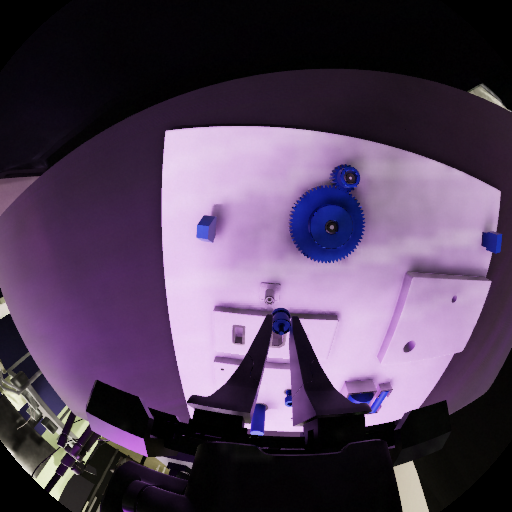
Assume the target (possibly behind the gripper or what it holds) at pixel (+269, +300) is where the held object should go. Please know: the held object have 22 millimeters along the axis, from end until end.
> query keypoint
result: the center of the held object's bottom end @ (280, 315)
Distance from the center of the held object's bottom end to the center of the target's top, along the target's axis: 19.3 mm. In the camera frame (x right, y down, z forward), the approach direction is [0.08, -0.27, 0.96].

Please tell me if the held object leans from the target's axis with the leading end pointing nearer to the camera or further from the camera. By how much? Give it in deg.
0 deg
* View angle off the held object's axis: 32 deg
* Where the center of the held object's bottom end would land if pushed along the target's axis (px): (280, 303)
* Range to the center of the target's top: 17.9 cm
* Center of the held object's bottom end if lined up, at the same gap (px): (268, 312)
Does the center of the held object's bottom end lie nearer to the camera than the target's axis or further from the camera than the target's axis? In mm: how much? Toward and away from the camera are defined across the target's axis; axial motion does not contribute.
2 mm further
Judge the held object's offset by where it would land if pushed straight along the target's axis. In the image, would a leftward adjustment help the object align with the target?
Yes
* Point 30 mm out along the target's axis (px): (268, 320)
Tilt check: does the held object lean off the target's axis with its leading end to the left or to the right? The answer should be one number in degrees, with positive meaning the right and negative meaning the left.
-1
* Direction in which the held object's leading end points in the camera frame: [0.07, -0.28, 0.96]
